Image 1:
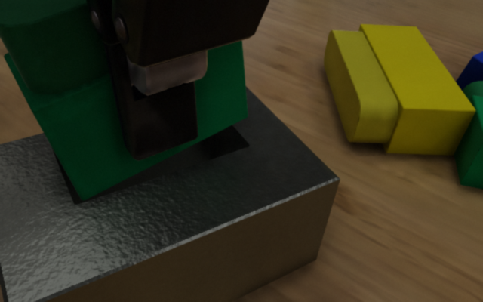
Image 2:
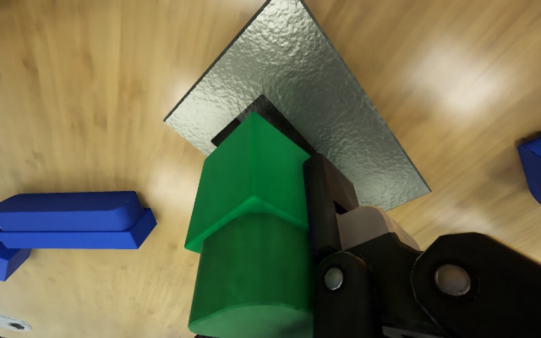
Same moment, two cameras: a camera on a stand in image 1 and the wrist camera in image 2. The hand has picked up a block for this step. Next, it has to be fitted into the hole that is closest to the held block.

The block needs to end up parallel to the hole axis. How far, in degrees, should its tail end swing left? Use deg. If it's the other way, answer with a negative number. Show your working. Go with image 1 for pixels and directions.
Leading end at [151, 130]
10 mm back along its center line: [145, 109]
If it were straight, that would be at [149, 107]
The difference has a component of 4.5 px left
At about 2.99 px/mm, that's 4.5 / 2.99 = 1.5 mm
Its tail end leans asin(1.5 / 10) = 9° that way, so its leading end points right
=> -9

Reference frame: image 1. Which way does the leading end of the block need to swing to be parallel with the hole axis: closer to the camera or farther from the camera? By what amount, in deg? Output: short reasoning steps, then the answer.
If it were straight, the block would be seen about 51° from end-on
It's seen about 48° from end-on
Its tail end leans 51 - 48 = 3° closer to the camera, so its leading end points farther from the camera
=> closer, 3°

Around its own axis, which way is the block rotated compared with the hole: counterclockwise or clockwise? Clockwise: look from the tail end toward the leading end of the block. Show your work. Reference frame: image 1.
Across its leading end, its midline runs from [66, 171] to [226, 94]
Matched to the hole, that would run from [64, 167] to [228, 97]
So it's rolled about 4° counterclockwise
=> counterclockwise

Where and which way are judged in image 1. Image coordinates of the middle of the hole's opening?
[152, 145]

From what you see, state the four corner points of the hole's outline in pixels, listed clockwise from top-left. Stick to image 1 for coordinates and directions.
[50, 144], [210, 100], [250, 146], [74, 205]

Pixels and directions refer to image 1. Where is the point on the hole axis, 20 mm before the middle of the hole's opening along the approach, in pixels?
[148, 100]

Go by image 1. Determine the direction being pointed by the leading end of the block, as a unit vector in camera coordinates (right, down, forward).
[0.07, 0.68, 0.73]

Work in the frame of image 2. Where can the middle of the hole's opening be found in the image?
[285, 167]

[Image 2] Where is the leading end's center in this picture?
[284, 176]

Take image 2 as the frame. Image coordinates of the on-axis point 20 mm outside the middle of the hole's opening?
[283, 197]

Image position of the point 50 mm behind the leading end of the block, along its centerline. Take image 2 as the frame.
[300, 299]

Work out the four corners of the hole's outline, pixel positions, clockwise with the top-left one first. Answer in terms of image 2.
[209, 141], [262, 92], [352, 190], [300, 217]

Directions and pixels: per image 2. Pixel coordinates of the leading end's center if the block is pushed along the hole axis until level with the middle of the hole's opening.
[284, 167]

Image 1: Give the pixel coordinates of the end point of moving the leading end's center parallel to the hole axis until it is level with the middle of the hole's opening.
[152, 144]
